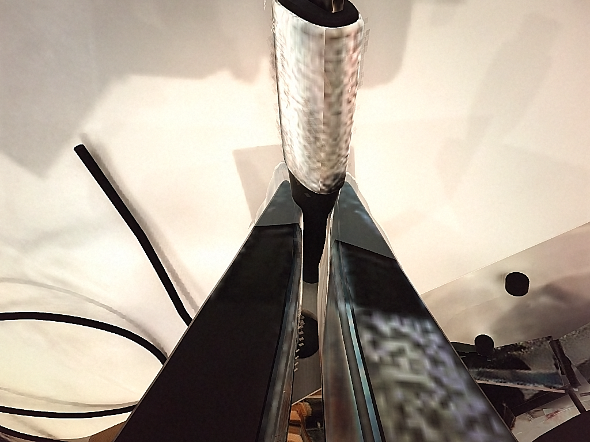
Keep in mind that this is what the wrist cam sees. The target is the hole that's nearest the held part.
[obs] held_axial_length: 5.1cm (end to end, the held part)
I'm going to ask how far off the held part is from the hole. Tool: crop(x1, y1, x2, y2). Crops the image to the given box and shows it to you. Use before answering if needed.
crop(240, 90, 570, 420)
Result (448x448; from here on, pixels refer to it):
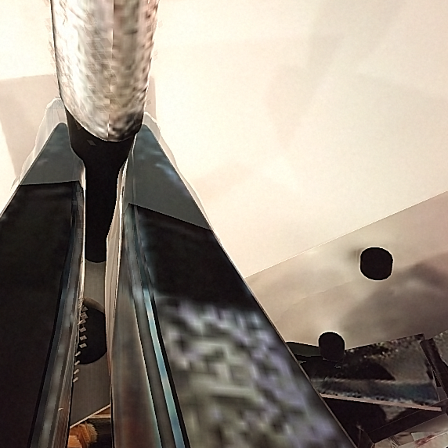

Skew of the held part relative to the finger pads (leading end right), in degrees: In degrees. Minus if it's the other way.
2

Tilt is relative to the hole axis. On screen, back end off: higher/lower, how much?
Higher, 17°
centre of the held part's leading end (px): [97, 249]
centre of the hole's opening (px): [80, 329]
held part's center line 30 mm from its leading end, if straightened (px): [67, 149]

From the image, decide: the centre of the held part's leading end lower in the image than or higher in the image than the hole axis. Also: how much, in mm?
higher, 8.0 mm

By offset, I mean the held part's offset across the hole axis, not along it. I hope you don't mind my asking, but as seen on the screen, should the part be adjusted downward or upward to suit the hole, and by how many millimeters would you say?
Downward, 8.0 mm
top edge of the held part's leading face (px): [96, 234]

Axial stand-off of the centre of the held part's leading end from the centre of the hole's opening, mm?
Hard to tell when looking along the axis: roughly 13 to 24 mm. A side view would settle it.

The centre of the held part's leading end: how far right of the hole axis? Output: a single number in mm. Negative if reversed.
4.3

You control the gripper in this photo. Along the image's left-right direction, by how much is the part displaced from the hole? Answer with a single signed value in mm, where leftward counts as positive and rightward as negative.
-4.3 mm
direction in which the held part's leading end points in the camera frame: [0.03, 0.64, 0.77]
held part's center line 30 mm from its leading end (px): [99, 60]
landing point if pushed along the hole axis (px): [105, 278]

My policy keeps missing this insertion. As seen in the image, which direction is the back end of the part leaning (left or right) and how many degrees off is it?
Right, 5 degrees

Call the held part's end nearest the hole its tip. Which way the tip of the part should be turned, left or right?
It should be turned to the right.
